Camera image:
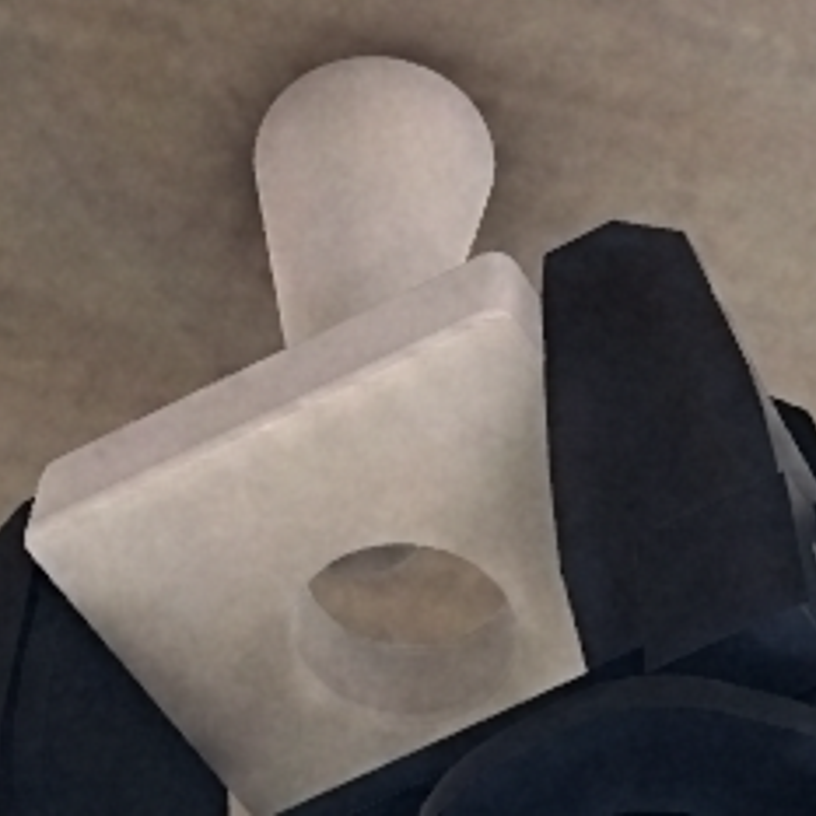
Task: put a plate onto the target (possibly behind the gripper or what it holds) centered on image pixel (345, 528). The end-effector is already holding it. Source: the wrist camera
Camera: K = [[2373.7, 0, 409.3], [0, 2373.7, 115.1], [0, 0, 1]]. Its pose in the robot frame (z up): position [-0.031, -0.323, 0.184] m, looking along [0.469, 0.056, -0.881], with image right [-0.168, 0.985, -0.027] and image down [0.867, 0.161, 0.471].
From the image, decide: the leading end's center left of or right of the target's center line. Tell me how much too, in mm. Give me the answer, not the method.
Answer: right, 5.8 mm
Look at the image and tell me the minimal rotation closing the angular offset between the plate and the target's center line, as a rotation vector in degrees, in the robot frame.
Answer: [-1, 0, 0]
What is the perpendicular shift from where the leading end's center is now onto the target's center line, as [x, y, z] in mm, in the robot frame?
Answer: [-0.9, -5.9, 0.0]
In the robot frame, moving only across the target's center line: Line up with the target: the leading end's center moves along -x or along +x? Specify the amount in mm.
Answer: -x, 0.9 mm
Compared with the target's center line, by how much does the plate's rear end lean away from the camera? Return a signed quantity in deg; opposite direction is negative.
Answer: -0.3
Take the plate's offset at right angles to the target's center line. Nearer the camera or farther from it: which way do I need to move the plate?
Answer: Nearer the camera.
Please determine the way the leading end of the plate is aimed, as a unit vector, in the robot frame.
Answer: [0.00, 0.02, -1.00]
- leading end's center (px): (414, 554)
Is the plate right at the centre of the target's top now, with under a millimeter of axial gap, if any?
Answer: yes
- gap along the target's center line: 0.9 mm
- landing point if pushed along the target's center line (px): (414, 548)
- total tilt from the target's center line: 0.9°
